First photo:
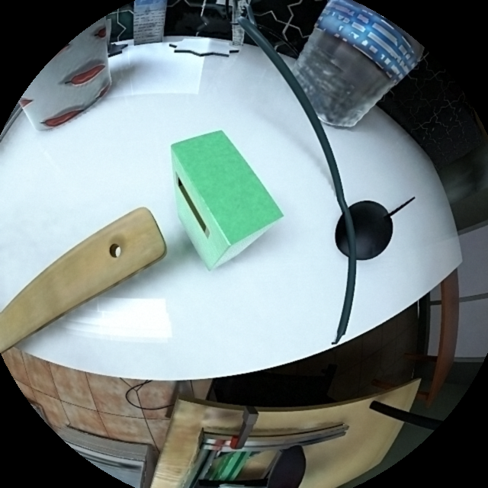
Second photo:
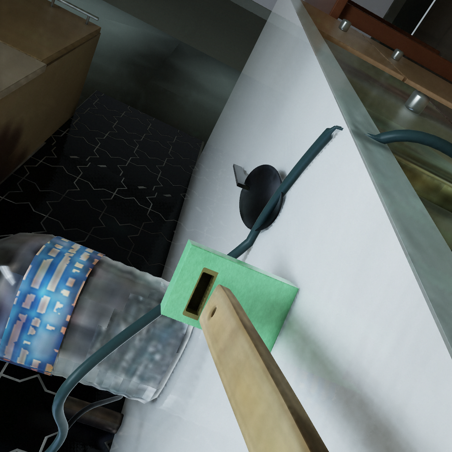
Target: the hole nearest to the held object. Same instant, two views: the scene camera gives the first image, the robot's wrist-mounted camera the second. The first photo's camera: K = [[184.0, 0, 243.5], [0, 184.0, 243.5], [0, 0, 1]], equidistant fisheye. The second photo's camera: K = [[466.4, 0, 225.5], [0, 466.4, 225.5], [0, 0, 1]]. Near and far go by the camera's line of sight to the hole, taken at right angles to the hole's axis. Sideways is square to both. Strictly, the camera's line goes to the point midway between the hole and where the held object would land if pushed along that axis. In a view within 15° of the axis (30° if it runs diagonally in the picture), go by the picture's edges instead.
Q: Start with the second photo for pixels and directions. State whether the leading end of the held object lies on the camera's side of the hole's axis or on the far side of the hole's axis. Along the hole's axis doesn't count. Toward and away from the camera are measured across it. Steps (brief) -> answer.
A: The second photo: leading end at [212, 302], hole at [200, 293]
The first photo: leading end at [158, 228], hole at [190, 204]
Let g be the gap along the axis, d the offset away from the second photo's camera, and s the offset to the right in the second photo
s ≈ 4.7 mm
In the second photo it looks 7.5 mm out along the axis: 0.26 g + 0.96 d - 0.03 s = 7.5
In the first photo it looks 17.4 mm out along the axis: 0.98 g + 0.2 d + 0.07 s = 17.4
Solving: g = 16.7 mm, d = 3.4 mm
Answer: far side

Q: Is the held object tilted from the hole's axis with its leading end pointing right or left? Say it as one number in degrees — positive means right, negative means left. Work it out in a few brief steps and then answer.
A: Leading end at [212, 302]
50 mm back along its center line: [227, 333]
If it were straight, that would be at [225, 330]
The difference has a component of 0.8 px right
At about 2.1 px/mm, that's 0.8 / 2.1 = 0.4 mm
Its rear end leans asin(0.4 / 50) = 0° that way
Answer: 0

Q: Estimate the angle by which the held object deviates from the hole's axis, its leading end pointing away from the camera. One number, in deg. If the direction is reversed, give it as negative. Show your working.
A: If it were straight, the held object would be seen about 17° from end-on
It's seen about 19° from end-on
Its rear end leans 19 - 17 = 2° away from the camera, so its leading end points towards the camera
Answer: -2

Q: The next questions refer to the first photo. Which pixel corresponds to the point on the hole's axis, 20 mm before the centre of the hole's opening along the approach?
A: [149, 225]

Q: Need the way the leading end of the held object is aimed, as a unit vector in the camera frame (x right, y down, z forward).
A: [0.82, -0.46, 0.33]

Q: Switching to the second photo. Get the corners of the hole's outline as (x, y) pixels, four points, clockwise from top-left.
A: [202, 271], [215, 276], [198, 315], [185, 310]

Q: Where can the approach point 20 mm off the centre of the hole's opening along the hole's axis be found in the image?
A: [203, 302]

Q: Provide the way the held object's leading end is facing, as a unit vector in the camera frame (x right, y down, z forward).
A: [-0.17, -0.13, 0.98]

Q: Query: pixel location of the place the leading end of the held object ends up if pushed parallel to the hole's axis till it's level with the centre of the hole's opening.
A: [209, 295]

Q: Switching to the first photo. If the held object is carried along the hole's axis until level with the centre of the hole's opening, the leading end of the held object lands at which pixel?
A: [191, 211]

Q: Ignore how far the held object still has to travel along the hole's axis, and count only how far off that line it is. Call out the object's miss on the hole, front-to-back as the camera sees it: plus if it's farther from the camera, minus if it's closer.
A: +4.9 mm
